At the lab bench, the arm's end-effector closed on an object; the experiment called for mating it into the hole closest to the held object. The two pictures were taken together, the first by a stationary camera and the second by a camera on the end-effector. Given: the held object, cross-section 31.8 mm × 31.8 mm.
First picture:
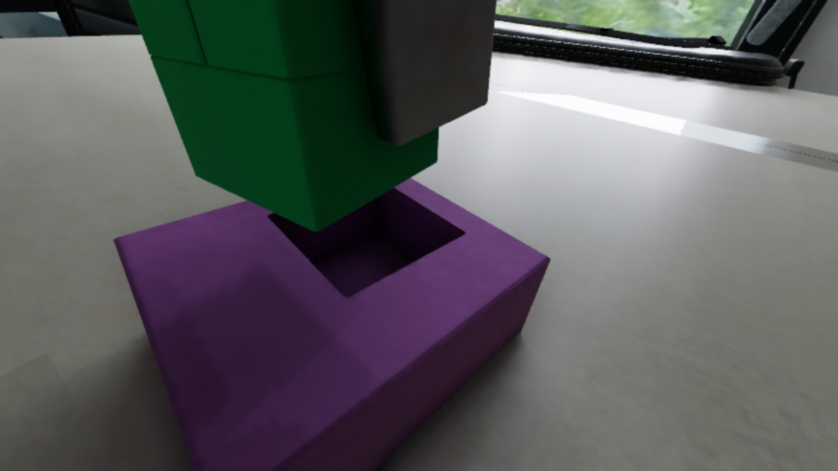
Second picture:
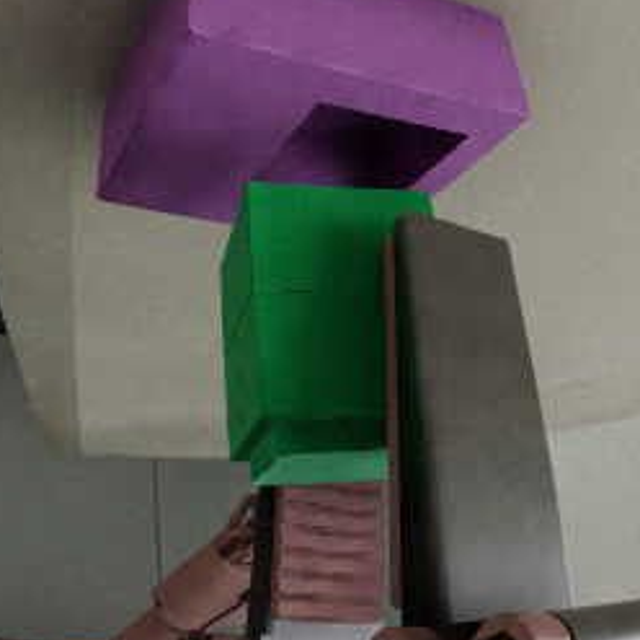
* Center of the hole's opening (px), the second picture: (354, 163)
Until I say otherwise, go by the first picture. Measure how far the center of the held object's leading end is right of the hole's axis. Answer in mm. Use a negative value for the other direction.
-8
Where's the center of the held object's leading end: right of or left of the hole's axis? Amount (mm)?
Left, 8 mm
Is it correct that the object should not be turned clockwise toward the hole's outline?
No
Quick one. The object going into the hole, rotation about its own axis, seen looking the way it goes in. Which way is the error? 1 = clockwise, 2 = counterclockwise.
2
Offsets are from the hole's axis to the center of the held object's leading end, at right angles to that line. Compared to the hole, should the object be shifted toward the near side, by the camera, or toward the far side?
Toward the far side, 5 mm.
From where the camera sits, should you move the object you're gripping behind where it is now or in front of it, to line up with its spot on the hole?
Behind
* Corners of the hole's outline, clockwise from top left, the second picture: (318, 101), (470, 135), (381, 211), (244, 188)
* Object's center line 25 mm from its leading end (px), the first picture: (299, 10)
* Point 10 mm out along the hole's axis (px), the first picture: (366, 186)
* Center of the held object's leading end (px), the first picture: (323, 168)
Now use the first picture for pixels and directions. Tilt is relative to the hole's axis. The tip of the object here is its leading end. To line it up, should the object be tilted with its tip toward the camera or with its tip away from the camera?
Tilt it 3° with its tip away from the camera.
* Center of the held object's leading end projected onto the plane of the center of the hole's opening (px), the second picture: (311, 155)
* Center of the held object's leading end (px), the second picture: (318, 233)
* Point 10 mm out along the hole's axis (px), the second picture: (360, 208)
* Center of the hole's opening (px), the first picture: (367, 224)
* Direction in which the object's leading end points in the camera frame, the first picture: [-0.02, 0.83, 0.56]
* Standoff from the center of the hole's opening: 17 mm
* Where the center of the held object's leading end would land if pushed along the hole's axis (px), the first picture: (330, 239)
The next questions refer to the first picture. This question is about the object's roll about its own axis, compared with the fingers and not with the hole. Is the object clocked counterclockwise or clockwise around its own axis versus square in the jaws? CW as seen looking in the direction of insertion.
Counterclockwise
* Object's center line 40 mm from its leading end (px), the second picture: (345, 448)
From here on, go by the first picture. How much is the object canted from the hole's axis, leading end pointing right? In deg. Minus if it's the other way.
3
